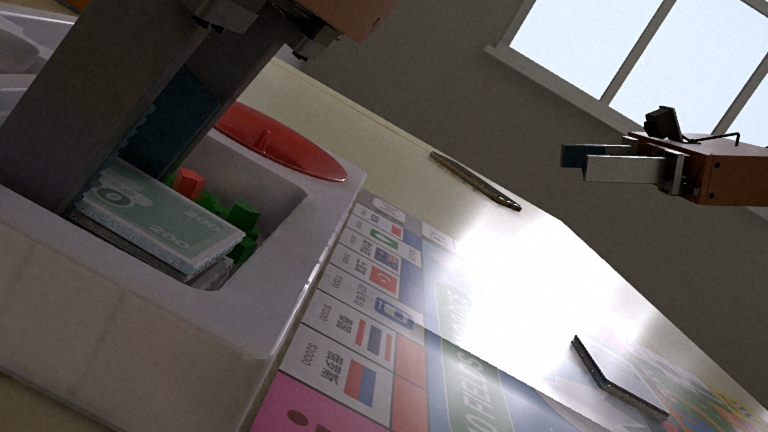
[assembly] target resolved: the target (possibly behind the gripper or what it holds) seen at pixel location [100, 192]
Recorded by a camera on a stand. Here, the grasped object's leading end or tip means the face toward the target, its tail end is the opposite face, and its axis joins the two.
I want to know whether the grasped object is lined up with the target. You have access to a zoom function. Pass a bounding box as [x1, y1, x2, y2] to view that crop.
[0, 0, 430, 430]
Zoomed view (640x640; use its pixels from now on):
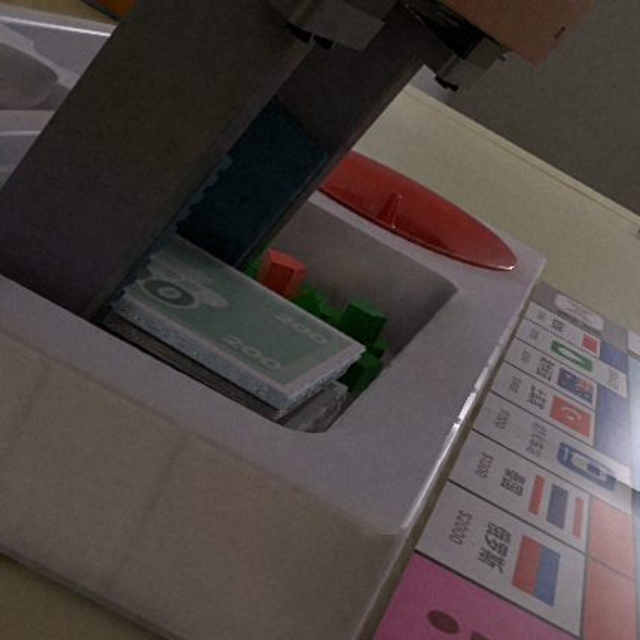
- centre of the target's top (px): (150, 286)
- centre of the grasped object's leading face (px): (154, 281)
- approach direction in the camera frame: [-0.49, 0.84, 0.21]
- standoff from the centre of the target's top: 2.9 mm
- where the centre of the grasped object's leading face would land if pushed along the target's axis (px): (149, 293)
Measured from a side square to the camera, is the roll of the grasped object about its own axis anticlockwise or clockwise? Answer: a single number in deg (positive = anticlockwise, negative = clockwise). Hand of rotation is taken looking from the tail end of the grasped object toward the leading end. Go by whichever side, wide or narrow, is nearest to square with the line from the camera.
-25
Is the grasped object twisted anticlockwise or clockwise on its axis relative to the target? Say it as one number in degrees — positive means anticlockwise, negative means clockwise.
-1
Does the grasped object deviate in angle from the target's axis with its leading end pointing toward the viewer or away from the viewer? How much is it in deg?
away, 1°
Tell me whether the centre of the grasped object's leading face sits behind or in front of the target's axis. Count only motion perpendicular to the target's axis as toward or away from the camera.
in front
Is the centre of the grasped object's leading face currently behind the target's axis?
no
